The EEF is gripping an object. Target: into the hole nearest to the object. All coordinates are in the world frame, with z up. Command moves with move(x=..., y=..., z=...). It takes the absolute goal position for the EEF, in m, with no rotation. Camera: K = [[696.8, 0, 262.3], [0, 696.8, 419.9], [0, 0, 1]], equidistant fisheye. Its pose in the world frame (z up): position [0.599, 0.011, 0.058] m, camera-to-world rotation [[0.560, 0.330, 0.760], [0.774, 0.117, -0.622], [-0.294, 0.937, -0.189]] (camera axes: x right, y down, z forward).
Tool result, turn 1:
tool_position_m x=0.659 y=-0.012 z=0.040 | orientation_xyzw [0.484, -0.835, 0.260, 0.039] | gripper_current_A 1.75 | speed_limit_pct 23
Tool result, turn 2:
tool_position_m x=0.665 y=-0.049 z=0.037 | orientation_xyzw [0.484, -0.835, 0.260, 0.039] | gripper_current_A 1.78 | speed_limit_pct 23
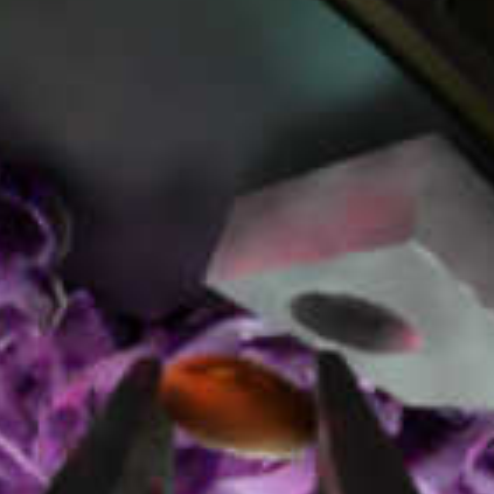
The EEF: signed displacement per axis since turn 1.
x=0.006 y=-0.037 z=-0.003

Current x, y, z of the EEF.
x=0.665 y=-0.049 z=0.037
